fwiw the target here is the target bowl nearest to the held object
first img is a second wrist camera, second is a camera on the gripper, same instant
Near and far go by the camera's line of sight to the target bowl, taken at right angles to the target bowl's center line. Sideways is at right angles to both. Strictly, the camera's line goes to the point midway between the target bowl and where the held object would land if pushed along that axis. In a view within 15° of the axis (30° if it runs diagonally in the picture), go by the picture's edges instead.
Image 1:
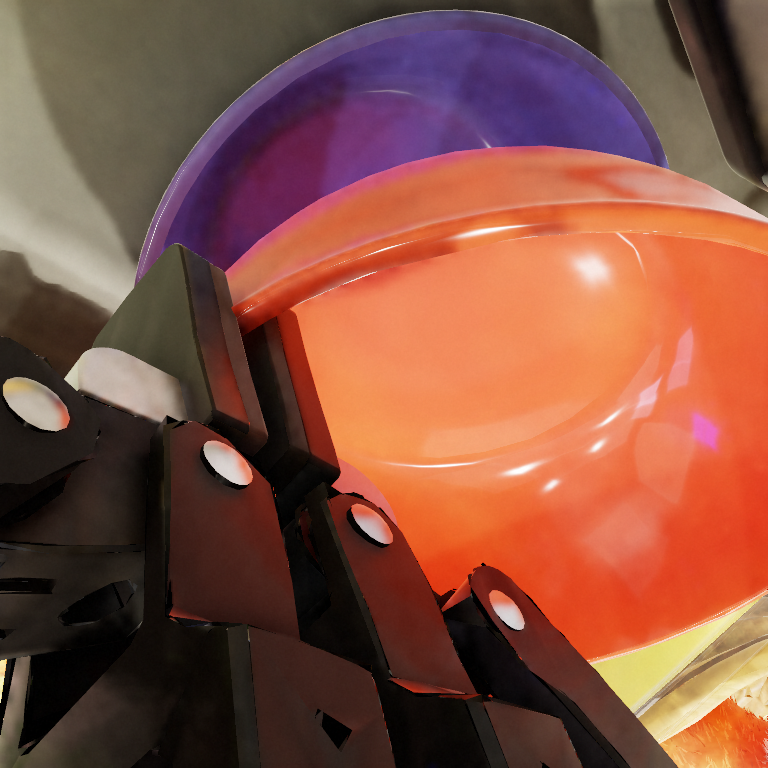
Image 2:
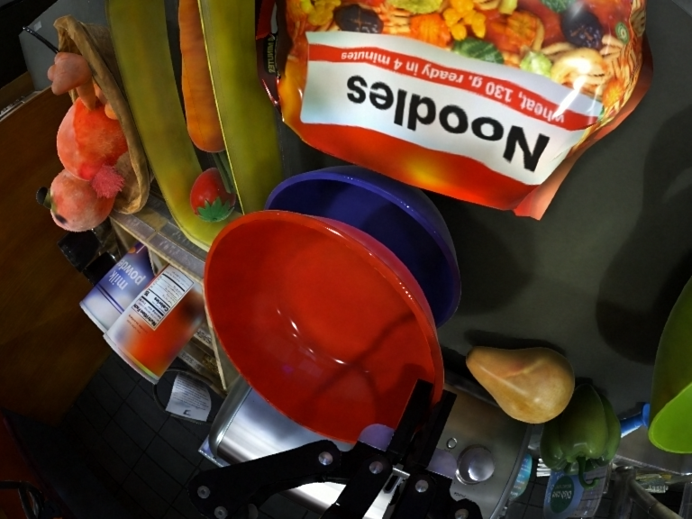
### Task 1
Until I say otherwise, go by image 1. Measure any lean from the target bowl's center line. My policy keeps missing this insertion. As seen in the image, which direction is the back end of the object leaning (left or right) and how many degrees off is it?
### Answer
Left, 21 degrees

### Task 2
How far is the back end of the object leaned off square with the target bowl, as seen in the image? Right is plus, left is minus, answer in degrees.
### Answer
-21°

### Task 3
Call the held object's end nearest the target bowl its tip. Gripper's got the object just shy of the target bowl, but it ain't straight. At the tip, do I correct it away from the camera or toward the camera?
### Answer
Away

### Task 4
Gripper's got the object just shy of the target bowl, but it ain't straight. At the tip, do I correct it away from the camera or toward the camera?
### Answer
Away

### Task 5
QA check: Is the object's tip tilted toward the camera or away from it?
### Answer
The tip is tilted 5° toward the camera.

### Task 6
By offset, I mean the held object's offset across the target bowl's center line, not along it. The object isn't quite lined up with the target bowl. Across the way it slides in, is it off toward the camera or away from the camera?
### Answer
toward

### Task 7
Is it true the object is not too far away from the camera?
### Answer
Yes
